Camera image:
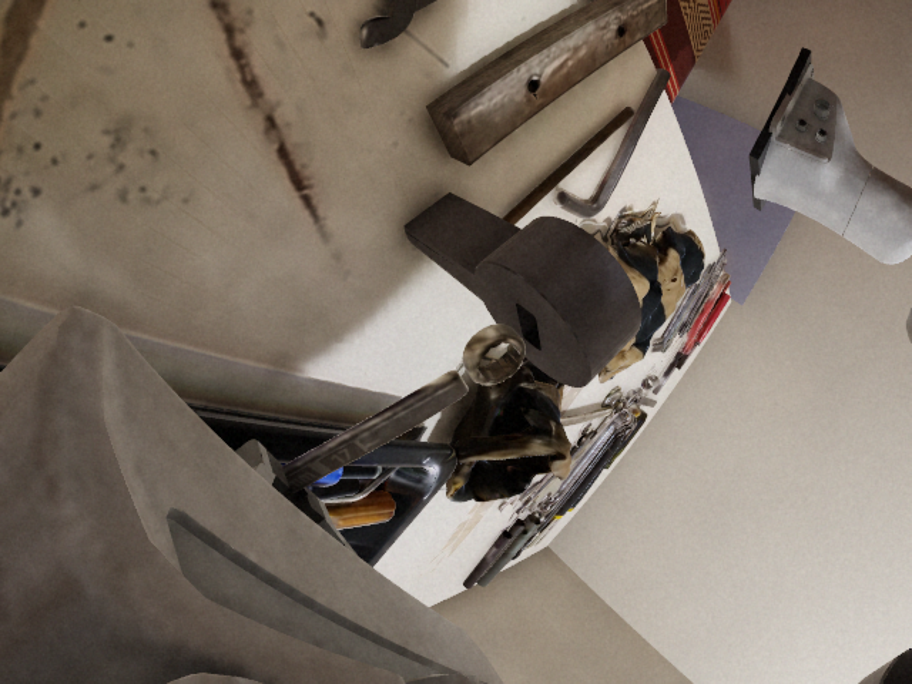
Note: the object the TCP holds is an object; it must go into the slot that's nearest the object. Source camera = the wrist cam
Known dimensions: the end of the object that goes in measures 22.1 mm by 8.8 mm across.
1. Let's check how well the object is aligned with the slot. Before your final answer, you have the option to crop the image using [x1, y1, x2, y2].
[320, 220, 630, 530]
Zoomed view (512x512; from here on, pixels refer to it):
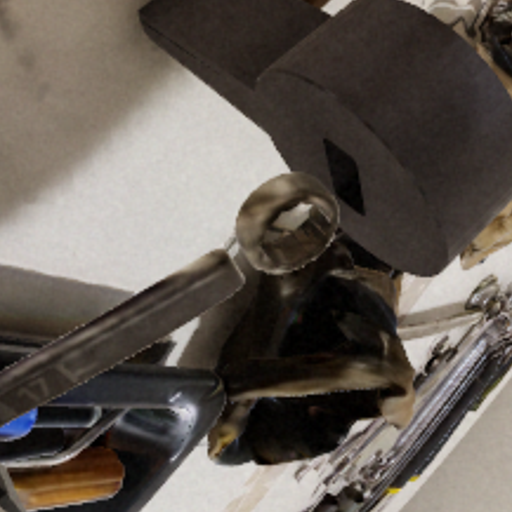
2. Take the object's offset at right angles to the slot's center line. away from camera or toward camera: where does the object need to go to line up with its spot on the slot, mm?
away from camera, 5.5 mm
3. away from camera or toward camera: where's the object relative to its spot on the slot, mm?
toward camera, 5.5 mm
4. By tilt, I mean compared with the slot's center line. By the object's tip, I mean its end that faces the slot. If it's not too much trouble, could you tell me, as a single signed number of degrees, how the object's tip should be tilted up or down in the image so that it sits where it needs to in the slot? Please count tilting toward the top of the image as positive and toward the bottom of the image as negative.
+10°
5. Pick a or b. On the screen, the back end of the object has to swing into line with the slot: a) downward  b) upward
a
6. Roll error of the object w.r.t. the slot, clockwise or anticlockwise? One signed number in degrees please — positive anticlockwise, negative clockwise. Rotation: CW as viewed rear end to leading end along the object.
10
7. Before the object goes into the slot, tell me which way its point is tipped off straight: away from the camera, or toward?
Toward
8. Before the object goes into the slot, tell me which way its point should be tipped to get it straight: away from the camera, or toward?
Away
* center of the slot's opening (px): x=344, y=178
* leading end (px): x=331, y=195
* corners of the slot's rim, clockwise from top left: x=321, y=134, x=356, y=160, x=366, y=219, x=334, y=194
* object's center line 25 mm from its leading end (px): x=229, y=258
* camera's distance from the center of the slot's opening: 17.1 cm
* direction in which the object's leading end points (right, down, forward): [0.85, -0.52, 0.04]
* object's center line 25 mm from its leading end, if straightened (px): x=243, y=274
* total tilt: 13°
